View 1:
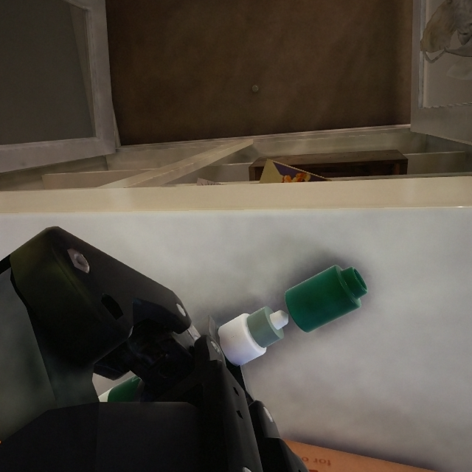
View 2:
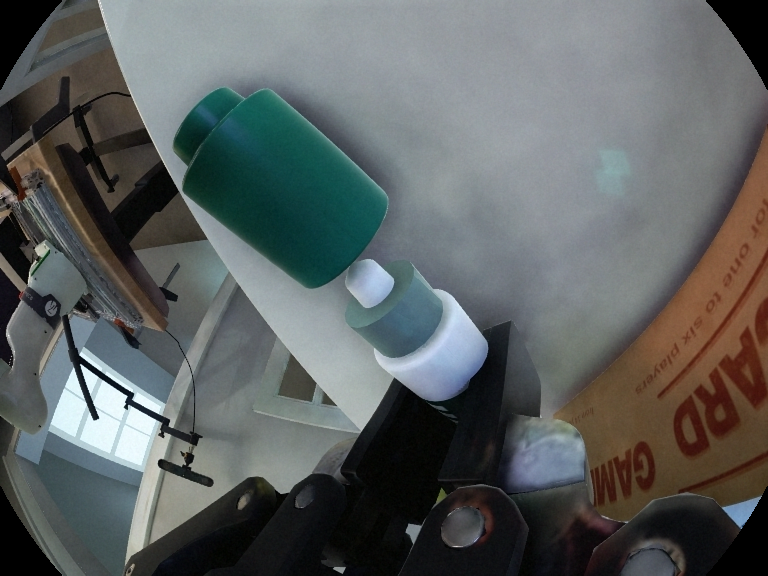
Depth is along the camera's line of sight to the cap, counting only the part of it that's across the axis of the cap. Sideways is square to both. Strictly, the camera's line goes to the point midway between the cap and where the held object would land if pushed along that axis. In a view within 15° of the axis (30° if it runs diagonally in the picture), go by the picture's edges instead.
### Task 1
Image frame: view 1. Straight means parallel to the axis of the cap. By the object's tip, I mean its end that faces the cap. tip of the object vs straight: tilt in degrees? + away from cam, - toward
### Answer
+7°
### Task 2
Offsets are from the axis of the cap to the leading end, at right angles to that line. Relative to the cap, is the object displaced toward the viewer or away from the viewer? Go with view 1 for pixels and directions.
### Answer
Toward the viewer
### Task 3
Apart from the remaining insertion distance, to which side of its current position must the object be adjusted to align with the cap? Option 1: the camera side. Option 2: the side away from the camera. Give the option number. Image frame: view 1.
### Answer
2
